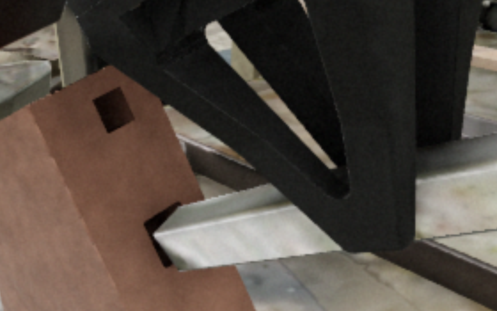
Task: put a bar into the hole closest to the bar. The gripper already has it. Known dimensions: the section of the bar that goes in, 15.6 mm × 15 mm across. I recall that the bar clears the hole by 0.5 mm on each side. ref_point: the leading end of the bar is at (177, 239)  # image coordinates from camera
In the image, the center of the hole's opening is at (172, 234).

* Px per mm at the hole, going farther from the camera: 2.6
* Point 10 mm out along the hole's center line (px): (192, 232)
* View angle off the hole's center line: 37 degrees
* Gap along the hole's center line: 3.5 mm
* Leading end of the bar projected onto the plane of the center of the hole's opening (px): (171, 240)
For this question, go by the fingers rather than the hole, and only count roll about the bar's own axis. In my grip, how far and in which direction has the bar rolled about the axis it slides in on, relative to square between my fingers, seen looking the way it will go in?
10° counterclockwise
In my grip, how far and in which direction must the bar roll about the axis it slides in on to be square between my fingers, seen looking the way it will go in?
10° clockwise
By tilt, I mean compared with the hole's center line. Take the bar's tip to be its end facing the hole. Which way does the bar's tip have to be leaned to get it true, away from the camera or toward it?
Away
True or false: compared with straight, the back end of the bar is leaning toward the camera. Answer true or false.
false
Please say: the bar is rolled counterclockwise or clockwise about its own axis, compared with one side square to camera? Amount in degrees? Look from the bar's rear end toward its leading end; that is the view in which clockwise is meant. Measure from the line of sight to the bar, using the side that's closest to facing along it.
30 degrees counterclockwise
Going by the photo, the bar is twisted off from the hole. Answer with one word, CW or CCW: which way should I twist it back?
CW
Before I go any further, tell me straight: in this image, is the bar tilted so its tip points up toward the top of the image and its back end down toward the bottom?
No
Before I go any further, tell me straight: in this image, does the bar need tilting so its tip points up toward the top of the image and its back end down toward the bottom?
Yes
